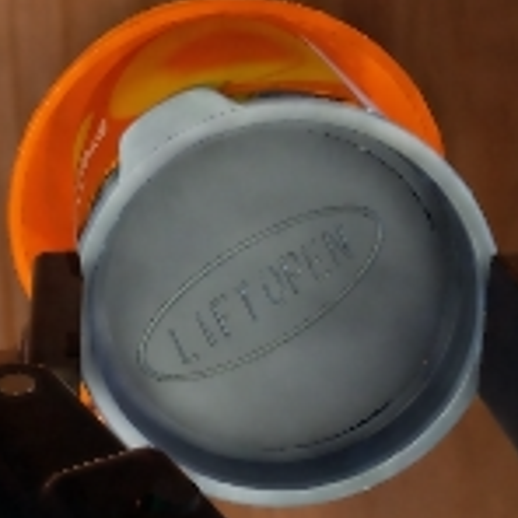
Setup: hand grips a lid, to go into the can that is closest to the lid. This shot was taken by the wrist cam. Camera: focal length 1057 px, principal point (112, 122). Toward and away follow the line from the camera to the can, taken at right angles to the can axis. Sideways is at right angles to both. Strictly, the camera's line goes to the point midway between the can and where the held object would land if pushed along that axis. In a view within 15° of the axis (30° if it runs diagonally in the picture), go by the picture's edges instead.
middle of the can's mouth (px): (261, 261)
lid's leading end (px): (274, 291)
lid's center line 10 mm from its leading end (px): (286, 315)
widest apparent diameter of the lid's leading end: 375 px
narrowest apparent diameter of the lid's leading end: 349 px
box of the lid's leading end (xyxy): [87, 108, 459, 460]
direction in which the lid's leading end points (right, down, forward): [-0.03, -0.20, 0.98]
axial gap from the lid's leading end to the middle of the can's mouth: 12.2 mm
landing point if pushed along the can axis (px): (261, 259)

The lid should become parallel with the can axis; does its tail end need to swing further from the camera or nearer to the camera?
further

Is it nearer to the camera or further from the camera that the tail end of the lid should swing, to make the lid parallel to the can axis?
further
